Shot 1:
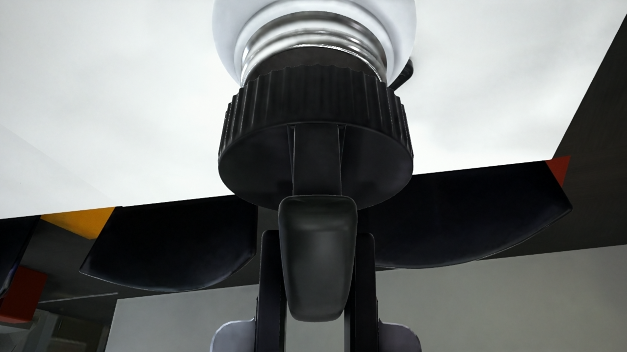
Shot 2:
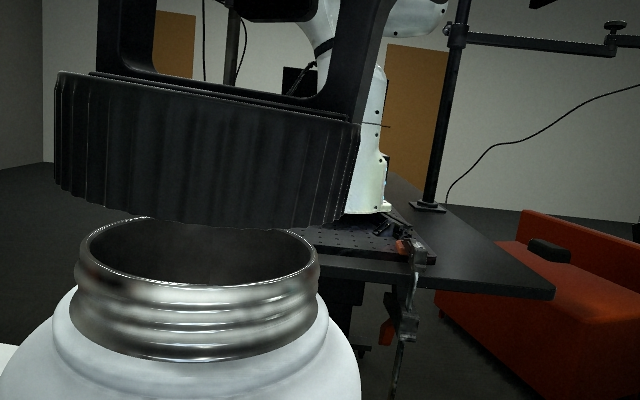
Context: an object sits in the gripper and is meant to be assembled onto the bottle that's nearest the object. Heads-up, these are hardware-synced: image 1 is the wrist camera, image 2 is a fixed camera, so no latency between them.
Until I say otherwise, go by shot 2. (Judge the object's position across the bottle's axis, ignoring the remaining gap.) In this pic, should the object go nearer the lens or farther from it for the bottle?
Nearer

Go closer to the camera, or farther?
Closer.

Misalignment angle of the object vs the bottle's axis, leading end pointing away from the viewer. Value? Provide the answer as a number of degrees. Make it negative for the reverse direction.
1

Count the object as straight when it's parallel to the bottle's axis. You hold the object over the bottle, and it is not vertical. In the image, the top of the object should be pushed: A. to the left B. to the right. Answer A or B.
A
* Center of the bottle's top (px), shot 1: x=313, y=100
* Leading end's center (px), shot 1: x=315, y=127
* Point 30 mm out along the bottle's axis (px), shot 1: x=312, y=163
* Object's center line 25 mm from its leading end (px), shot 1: x=315, y=185
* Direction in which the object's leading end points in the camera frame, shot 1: [0.00, -0.88, 0.47]
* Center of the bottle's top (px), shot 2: x=207, y=240
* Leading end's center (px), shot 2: x=212, y=188
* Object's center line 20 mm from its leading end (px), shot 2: x=222, y=109
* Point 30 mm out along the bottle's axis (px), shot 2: x=217, y=123
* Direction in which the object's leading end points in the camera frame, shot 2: [-0.17, 0.97, 0.19]
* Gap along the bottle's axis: 13.5 mm
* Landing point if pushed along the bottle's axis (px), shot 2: x=208, y=239
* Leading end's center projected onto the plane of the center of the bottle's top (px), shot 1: x=315, y=100

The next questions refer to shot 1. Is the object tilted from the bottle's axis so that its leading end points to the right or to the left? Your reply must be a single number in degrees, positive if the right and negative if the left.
0

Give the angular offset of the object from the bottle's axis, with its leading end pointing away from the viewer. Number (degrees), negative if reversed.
-3
